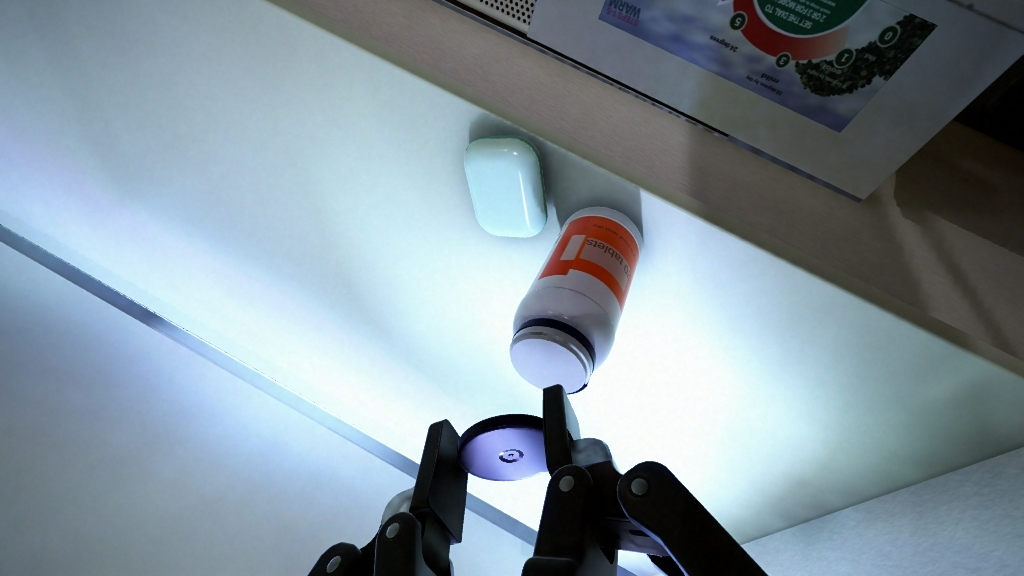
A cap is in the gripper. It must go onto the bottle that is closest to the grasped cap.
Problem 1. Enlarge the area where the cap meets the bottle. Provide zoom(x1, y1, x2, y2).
zoom(360, 240, 650, 530)
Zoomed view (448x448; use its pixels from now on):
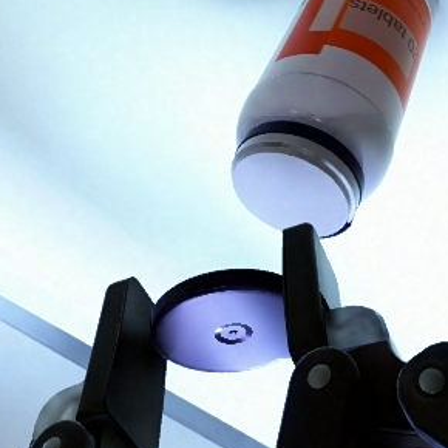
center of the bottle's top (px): [288, 197]
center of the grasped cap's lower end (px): [234, 315]
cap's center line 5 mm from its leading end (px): [235, 335]
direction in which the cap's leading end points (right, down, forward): [-0.07, -0.64, 0.76]
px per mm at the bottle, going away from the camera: 2.2
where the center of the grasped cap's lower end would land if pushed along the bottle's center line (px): [290, 188]
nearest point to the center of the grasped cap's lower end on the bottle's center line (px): [232, 324]
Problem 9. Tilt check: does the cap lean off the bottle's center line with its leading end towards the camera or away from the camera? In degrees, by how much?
away, 6.9°
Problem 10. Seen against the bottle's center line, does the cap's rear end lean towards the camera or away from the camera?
towards
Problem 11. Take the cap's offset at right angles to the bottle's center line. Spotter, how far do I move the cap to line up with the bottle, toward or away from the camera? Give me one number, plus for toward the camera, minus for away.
-4 mm
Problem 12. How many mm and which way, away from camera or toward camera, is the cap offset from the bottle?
4 mm toward the camera.
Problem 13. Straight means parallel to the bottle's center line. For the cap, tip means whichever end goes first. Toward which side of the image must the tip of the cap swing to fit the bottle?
Right
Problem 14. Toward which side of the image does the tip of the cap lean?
Left
